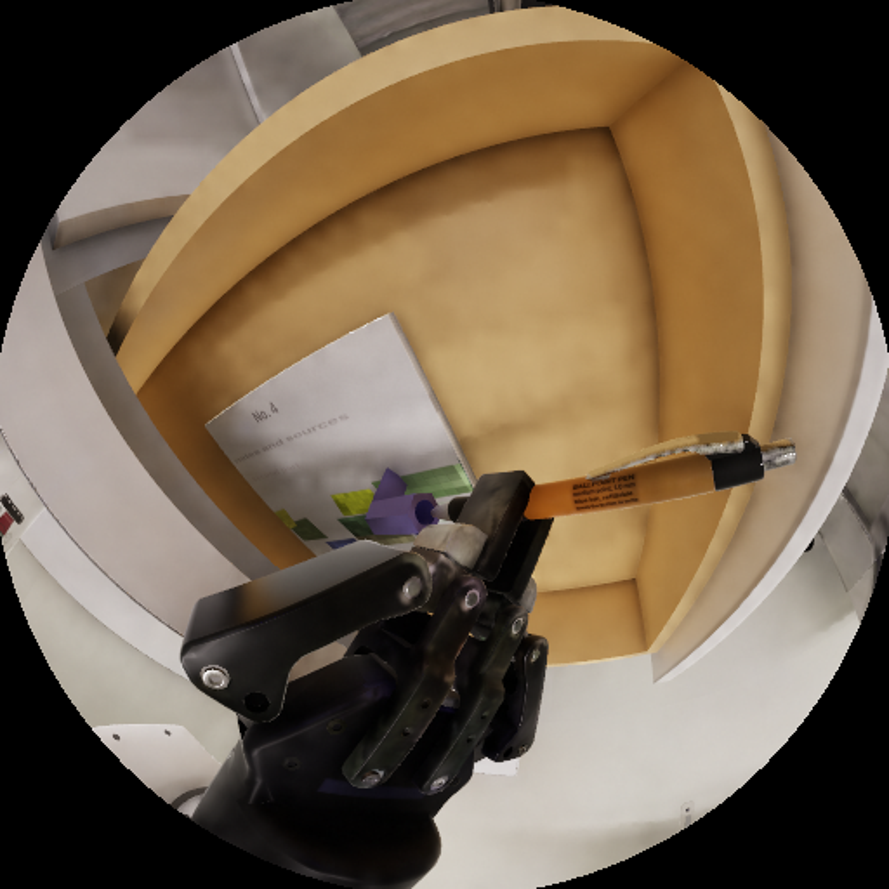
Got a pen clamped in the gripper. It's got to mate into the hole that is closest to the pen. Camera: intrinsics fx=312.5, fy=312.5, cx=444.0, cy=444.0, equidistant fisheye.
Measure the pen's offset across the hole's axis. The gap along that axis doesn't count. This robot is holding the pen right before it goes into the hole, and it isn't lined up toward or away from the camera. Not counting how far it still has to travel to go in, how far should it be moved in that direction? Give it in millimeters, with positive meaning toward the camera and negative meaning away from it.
-2.8 mm
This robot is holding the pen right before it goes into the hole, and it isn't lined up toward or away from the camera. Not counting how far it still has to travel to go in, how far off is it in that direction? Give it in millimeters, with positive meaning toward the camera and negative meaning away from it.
+2.8 mm
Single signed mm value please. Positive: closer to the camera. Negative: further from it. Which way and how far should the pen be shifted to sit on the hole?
-2.8
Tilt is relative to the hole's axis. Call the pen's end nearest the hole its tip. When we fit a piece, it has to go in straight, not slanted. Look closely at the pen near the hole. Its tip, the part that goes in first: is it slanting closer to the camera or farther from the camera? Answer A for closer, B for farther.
B
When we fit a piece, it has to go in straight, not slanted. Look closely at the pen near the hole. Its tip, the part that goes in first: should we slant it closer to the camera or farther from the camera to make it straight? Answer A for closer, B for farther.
A
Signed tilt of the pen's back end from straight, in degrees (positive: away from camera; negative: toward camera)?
-4°
